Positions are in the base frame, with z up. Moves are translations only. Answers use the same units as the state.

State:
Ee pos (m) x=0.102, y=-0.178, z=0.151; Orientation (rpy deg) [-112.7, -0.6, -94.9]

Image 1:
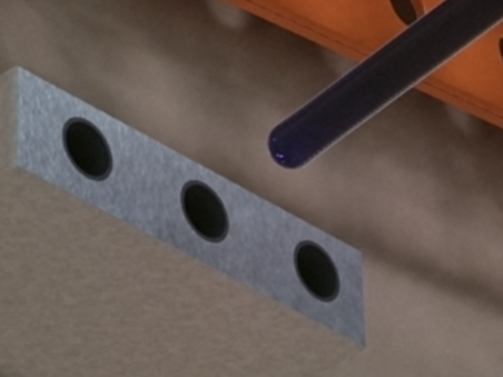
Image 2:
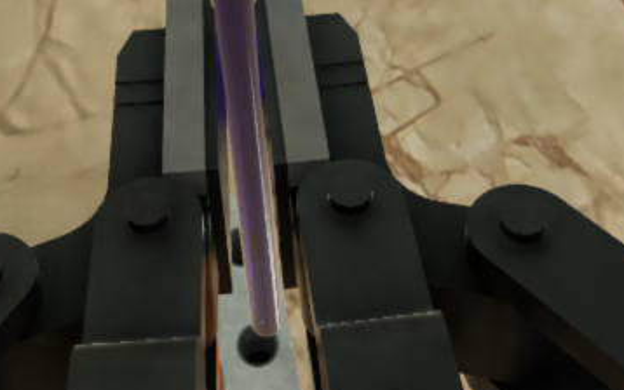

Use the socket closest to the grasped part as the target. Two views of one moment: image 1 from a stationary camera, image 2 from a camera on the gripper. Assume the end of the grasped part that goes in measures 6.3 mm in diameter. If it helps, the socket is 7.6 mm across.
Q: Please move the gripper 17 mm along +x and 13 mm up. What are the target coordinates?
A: x=0.119, y=-0.178, z=0.164
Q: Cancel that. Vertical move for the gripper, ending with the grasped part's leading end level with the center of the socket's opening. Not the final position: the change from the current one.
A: x=0.000, y=0.000, z=-0.013
